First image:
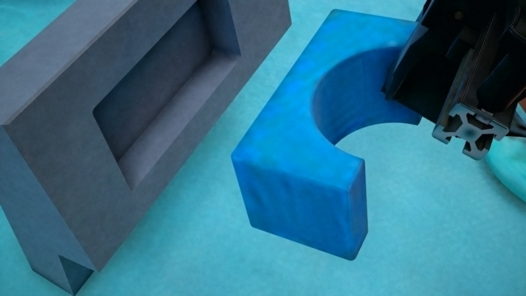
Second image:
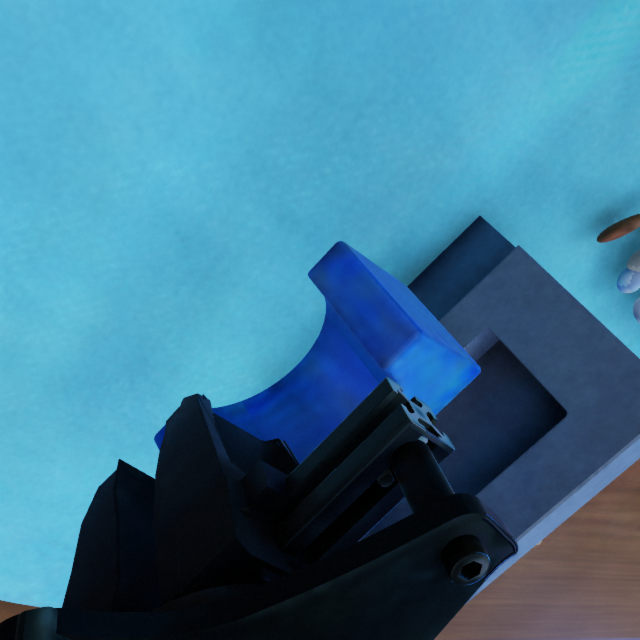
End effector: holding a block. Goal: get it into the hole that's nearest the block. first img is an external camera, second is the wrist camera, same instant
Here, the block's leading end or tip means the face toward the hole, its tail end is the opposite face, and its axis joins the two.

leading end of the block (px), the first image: [292, 113]
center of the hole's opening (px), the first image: [178, 79]
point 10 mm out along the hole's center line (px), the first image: [207, 87]
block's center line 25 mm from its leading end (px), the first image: [379, 136]
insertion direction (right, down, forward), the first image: [-0.86, -0.25, 0.43]
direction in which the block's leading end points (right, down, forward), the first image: [-0.87, -0.26, 0.42]
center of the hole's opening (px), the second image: [436, 448]
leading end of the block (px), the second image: [350, 416]
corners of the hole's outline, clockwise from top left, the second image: [323, 478], [487, 326], [569, 413], [384, 574]
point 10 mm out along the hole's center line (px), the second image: [420, 442]
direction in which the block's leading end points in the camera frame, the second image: [0.53, 0.30, 0.79]
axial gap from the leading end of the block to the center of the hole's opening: 33.8 mm
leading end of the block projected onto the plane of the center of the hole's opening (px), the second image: [412, 440]
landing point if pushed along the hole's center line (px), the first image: [190, 87]

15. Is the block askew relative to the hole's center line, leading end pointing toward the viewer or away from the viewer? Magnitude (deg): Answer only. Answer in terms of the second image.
toward, 1.1°

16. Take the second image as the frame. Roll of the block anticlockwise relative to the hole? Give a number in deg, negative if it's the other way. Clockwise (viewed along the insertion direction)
0.9

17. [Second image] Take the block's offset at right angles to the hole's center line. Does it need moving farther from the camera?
No.

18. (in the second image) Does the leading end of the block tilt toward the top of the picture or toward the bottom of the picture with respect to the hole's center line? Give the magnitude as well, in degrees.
down, 0.2°
